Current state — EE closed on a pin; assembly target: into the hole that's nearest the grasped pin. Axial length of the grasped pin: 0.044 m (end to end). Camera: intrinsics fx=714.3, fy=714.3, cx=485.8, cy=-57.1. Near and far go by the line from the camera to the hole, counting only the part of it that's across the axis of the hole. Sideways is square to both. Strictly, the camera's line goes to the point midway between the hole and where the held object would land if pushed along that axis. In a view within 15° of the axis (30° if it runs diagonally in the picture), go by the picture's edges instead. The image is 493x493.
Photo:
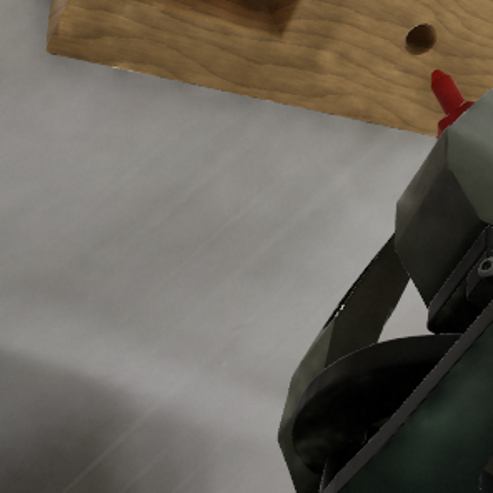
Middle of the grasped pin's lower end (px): (435, 73)
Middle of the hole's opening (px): (420, 39)
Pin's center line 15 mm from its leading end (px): (455, 107)
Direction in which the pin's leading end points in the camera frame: [-0.42, -0.50, 0.76]
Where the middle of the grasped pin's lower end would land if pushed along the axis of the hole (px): (419, 51)
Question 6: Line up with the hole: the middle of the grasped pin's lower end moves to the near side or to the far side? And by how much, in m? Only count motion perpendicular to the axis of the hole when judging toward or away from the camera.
Near side, 0.0035 m
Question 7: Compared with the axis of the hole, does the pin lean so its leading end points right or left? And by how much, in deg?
Right, 5.9°
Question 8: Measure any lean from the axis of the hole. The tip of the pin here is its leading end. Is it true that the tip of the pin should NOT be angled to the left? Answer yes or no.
no
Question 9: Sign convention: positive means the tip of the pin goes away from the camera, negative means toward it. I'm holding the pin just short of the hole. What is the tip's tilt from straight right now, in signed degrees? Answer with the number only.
-6.6
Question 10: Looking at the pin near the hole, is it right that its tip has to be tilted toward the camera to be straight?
No
